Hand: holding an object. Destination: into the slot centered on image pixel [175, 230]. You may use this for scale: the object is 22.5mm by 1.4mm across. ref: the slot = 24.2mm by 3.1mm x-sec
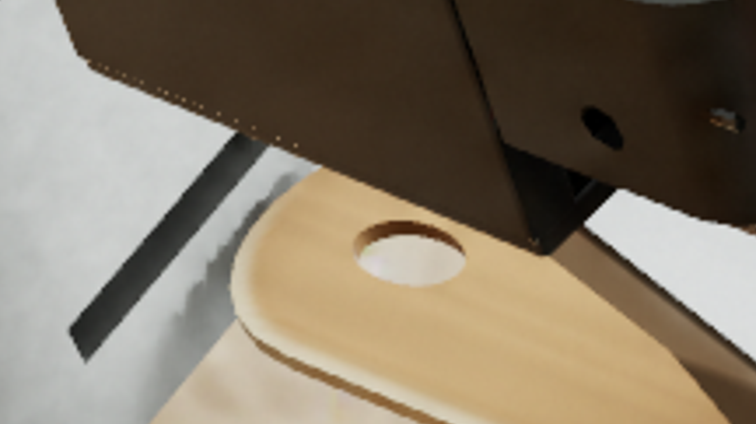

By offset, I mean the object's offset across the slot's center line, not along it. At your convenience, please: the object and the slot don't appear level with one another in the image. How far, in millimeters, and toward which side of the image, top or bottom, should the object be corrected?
Toward the bottom, 2.1 mm
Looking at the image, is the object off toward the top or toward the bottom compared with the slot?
It's off toward the top of the image.
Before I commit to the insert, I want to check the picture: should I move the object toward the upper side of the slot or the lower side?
Move it toward the lower side in the picture.
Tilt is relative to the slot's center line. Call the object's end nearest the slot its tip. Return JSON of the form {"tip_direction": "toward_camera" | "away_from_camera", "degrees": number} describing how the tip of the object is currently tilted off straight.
{"tip_direction": "away_from_camera", "degrees": 3.2}
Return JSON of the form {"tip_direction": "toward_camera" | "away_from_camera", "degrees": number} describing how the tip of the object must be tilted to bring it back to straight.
{"tip_direction": "toward_camera", "degrees": 3.2}
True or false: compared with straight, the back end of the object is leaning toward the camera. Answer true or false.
true
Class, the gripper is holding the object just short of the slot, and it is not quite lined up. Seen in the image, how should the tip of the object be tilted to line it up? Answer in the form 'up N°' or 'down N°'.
down 12.2°
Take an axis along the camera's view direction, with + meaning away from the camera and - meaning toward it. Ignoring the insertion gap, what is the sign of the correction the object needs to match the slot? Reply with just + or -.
-
